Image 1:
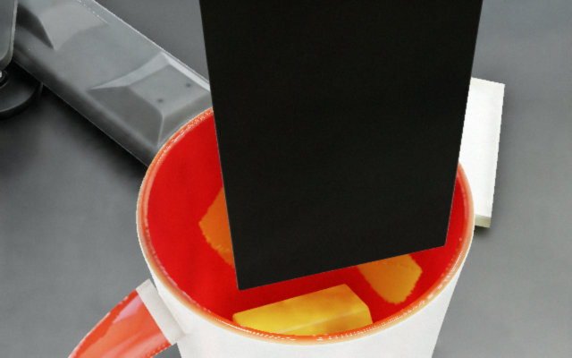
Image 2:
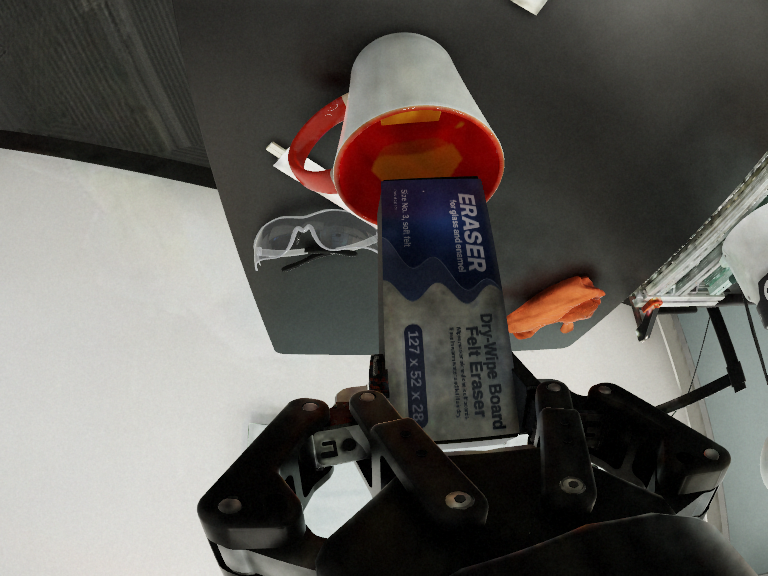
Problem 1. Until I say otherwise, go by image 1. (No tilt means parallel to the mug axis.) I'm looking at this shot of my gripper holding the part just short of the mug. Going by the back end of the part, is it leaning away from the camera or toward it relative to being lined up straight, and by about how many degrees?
Toward the camera, 2°
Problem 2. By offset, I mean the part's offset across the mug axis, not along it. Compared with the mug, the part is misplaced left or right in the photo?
Right
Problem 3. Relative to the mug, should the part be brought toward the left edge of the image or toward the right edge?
It should be brought toward the left edge.
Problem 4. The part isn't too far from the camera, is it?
No, it isn't.
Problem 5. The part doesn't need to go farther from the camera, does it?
Yes, it does.
